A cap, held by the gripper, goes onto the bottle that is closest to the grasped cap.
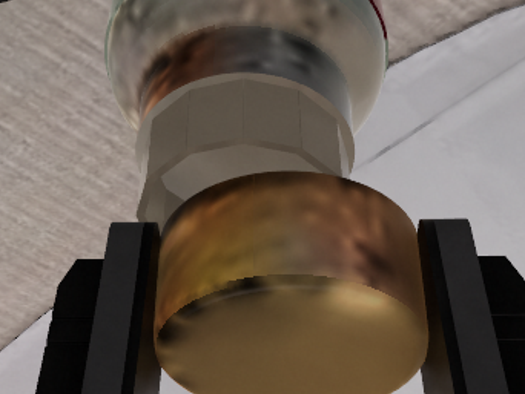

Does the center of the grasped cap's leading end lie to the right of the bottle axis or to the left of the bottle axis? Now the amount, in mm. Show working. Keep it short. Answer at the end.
Leading end at [288, 250], bottle at [243, 215]
Gap along the axis ≈ 5.7 mm
Pushed straight on, it lands at [286, 222]
Its miss has a component of 42.8 px to the right
Scale that way ≈ 6.2 px/mm
Offset = 42.8 / 6.2 = 6.9 mm
Final answer: Right, 6.9 mm
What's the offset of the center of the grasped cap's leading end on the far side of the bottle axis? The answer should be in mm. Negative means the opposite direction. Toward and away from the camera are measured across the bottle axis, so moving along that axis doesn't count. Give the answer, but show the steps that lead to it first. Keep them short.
Leading end at [288, 250], bottle at [243, 215]
Gap along the axis ≈ 5.7 mm
Pushed straight on, it lands at [286, 222]
Its miss has a component of 8.0 px further from the camera
Scale that way ≈ 4.13 px/mm
Offset = 8.0 / 4.13 = 1.9 mm
Final answer: +1.9
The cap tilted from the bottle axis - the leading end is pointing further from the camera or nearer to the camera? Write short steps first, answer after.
Leading end at [288, 250]
10 mm back along its center line: [289, 305]
If it were straight, that would be at [290, 302]
The difference has a component of 3.7 px further from the camera
At about 4.06 px/mm, that's 3.7 / 4.06 = 0.9 mm
Its rear end leans asin(0.9 / 10) = 5° that way, so its leading end points nearer to the camera
Final answer: Nearer
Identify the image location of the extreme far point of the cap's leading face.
[287, 318]
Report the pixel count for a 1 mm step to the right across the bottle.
6.2
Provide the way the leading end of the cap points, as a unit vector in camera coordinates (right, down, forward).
[0.03, -0.73, 0.69]
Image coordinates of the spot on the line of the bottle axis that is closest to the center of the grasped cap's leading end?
[243, 243]
